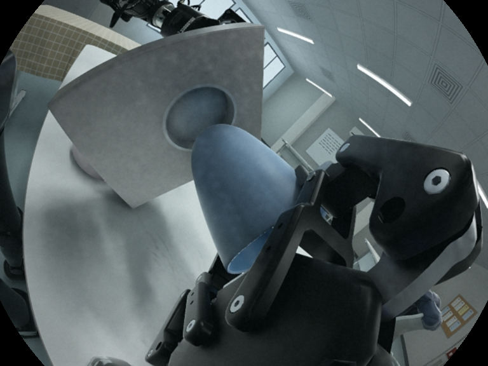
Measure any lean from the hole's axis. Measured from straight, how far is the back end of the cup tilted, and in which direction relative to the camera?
5.0°, toward the camera
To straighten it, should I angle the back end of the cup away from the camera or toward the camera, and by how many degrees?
Away from the camera, 5.0 degrees
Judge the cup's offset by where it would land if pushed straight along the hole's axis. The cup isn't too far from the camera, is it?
Yes, it is.
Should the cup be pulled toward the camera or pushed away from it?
pulled
